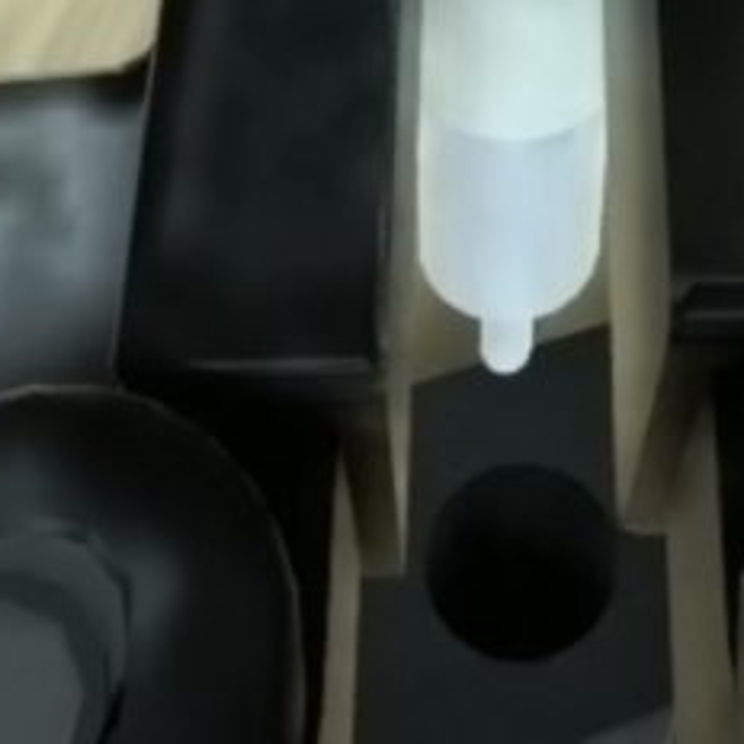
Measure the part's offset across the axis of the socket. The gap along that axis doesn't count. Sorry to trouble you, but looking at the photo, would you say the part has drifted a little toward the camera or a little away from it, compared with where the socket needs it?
toward
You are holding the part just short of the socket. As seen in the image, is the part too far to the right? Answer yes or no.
No
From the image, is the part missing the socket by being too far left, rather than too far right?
Yes
